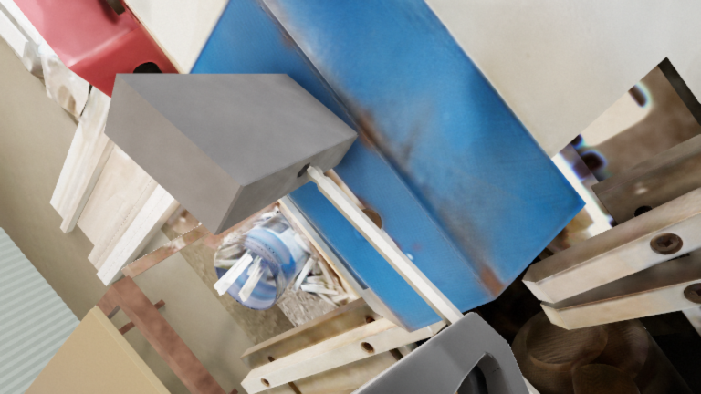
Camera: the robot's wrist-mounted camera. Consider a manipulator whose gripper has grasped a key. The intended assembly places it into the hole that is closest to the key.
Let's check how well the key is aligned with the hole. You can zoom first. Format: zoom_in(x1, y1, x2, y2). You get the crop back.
zoom_in(280, 130, 380, 230)
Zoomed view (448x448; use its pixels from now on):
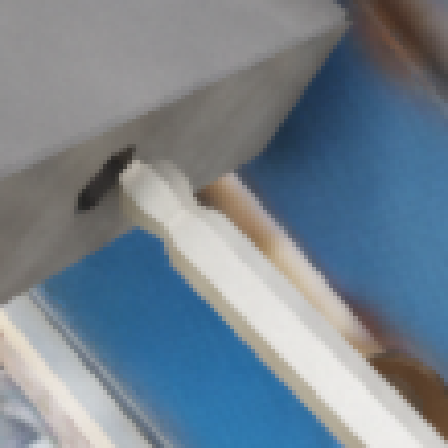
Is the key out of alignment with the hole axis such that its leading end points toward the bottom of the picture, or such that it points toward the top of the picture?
Up
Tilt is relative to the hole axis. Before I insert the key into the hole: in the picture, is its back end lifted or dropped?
Dropped
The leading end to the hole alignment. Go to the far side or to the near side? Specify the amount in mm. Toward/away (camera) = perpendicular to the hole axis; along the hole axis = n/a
2.8 mm to the near side
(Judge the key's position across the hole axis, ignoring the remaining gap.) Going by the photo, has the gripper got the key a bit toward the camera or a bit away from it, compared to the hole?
A bit away from the camera, 2.8 mm.
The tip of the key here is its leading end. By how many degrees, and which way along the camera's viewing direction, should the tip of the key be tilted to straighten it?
7° toward the camera
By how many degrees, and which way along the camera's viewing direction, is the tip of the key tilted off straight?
7° away from the camera
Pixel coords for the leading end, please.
[132, 172]
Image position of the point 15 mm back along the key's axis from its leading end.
[262, 306]
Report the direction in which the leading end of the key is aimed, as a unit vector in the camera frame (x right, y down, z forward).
[-0.68, -0.70, 0.21]
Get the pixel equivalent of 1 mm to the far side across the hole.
3.2
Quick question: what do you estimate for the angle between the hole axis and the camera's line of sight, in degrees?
76
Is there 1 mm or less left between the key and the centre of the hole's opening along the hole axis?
Yes
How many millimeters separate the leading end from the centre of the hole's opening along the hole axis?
0.5 mm
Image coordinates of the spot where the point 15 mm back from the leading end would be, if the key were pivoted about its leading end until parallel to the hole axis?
[276, 298]
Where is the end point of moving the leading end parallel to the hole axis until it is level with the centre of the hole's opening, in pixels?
[127, 167]
